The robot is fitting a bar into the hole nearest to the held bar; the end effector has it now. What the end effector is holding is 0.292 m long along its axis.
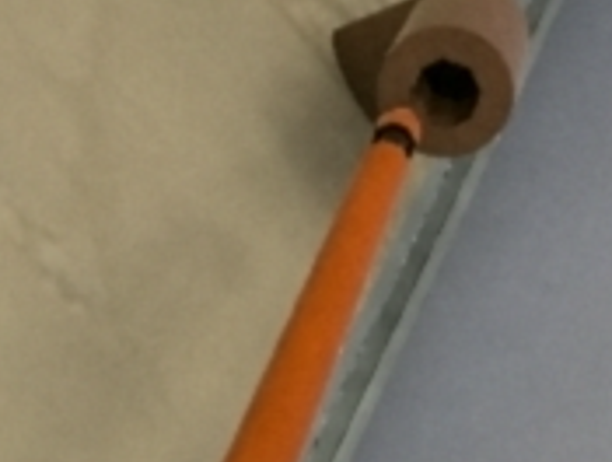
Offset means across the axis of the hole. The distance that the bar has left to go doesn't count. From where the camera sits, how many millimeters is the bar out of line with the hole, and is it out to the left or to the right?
5.7 mm, to the left

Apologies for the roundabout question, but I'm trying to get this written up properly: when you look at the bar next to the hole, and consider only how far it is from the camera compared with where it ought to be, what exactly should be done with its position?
Move it closer to the camera
